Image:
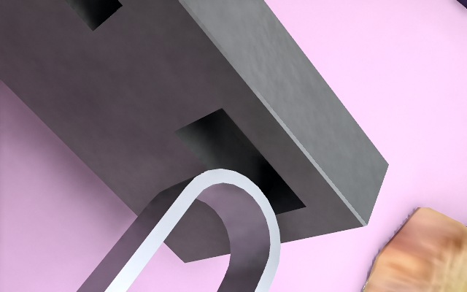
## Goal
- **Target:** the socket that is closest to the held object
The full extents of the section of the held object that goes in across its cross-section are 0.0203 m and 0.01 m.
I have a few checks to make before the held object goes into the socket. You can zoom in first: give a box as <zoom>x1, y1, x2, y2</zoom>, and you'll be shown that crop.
<zoom>110, 22, 380, 292</zoom>
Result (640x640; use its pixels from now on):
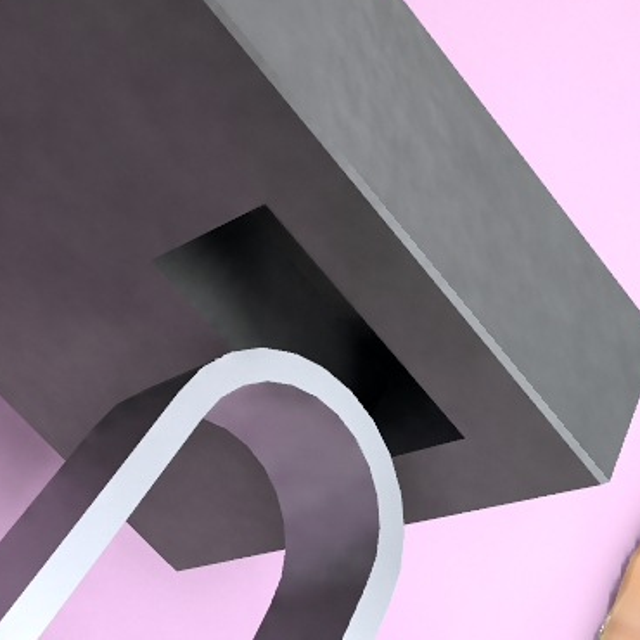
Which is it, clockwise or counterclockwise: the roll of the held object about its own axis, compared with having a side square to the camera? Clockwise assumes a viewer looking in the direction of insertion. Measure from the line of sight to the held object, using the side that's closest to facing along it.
clockwise
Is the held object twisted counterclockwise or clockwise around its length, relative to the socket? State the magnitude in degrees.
counterclockwise, 2°
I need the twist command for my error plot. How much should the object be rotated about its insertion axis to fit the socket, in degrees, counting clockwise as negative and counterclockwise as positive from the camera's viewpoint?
-2°
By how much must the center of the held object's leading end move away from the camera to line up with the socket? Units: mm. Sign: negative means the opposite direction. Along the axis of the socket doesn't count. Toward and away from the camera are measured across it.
+2.8
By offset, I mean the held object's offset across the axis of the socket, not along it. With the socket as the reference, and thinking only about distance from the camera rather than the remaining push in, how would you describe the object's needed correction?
Further from the camera
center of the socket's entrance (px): (306, 348)
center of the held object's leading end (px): (304, 409)
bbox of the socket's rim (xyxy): [151, 203, 465, 470]
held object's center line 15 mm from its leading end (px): (203, 575)
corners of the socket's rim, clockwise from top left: (151, 259), (264, 203), (465, 438), (341, 470)
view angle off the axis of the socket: 52°
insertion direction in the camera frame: [0.42, -0.64, 0.64]
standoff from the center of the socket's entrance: 6.9 mm
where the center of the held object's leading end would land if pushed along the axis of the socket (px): (343, 342)
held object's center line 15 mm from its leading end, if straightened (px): (206, 575)
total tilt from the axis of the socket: 1°
